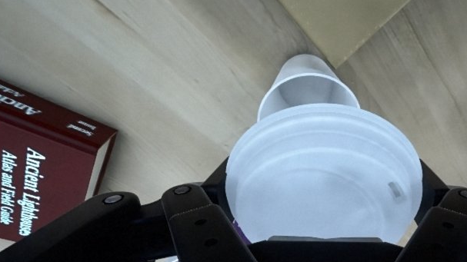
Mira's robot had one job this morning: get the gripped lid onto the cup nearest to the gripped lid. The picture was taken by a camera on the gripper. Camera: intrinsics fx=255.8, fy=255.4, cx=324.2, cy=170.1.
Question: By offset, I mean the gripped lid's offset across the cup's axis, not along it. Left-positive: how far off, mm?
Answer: -2.9 mm
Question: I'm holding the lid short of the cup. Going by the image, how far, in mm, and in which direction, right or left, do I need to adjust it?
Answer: 2.9 mm, left
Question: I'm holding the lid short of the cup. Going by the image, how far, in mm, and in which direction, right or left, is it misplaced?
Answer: 2.9 mm, right
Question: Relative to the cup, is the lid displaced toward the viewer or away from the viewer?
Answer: Toward the viewer
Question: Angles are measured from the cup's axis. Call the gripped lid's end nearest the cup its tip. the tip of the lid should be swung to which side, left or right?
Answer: left
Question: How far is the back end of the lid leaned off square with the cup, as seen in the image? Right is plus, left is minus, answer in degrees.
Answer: -6°
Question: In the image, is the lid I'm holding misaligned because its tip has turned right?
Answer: Yes
